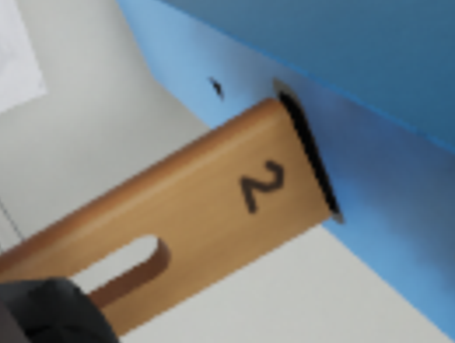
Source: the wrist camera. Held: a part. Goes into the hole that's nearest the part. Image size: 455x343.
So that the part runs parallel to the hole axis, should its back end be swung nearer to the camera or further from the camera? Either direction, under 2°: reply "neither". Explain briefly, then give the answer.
If it were straight, the part would be seen about 75° from end-on
It's seen about 72° from end-on
Its back end leans 75 - 72 = 3° nearer to the camera, so its leading end points further from the camera
=> Further

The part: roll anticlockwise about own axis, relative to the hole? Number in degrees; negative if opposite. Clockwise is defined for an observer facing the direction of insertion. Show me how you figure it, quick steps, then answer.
Across its leading end, its midline runs from (271, 97) to (323, 216)
Matched to the hole, that would run from (277, 99) to (317, 212)
So it's rolled about 8° anticlockwise
=> +8

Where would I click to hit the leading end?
(298, 159)

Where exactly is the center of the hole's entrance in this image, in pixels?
(309, 154)

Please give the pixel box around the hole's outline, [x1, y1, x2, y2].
[278, 92, 338, 213]

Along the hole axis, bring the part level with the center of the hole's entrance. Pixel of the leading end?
(308, 153)

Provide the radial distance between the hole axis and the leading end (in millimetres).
0.4
